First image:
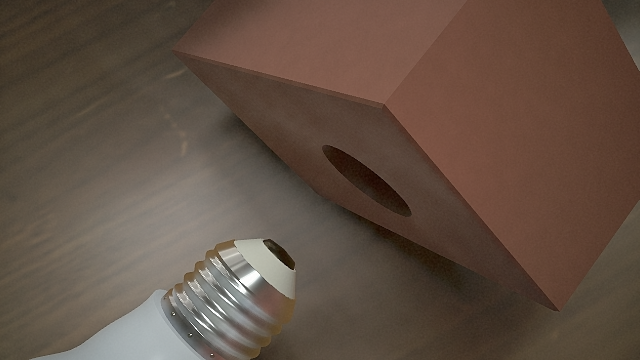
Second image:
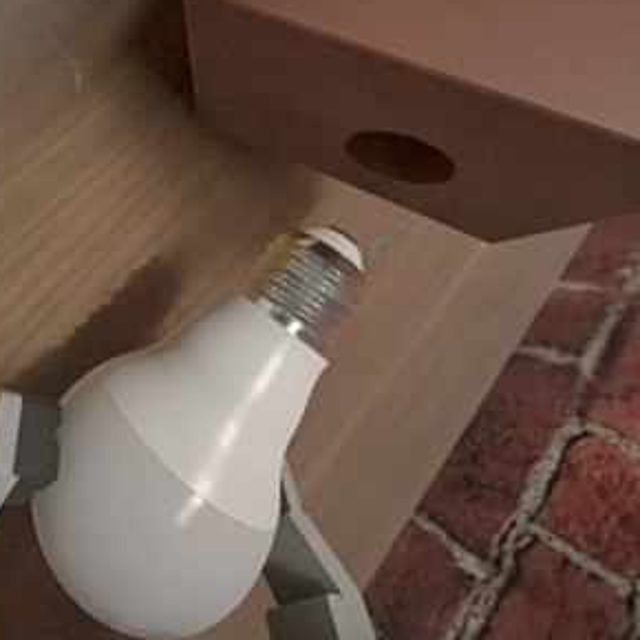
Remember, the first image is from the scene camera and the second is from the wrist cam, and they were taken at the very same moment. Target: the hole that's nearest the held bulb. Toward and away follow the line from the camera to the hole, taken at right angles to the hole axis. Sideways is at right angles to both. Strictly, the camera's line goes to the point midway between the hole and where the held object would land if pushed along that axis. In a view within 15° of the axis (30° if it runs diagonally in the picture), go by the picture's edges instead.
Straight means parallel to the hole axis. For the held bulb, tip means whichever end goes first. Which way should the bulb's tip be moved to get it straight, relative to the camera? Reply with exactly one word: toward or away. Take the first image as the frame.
away

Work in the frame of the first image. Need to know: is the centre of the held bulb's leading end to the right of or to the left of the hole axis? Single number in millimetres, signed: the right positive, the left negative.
-5.1

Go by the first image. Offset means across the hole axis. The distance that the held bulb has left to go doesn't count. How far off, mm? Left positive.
5.1 mm

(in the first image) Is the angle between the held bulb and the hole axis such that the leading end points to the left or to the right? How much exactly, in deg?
right, 5 degrees

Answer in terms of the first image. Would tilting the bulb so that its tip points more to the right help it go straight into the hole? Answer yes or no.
no

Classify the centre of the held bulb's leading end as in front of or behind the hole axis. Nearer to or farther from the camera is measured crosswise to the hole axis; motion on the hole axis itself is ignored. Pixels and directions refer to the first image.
behind
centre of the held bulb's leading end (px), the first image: x=284, y=249
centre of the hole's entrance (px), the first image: x=366, y=181
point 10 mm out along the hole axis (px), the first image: x=339, y=214
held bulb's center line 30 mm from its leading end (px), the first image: x=195, y=342
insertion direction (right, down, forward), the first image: [0.62, -0.77, 0.16]
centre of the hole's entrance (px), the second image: x=396, y=158
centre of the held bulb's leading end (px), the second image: x=343, y=233
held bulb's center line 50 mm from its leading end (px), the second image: x=219, y=392
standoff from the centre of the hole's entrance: 24.3 mm
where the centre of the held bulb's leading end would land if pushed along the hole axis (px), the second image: x=385, y=147
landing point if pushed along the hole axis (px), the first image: x=348, y=168
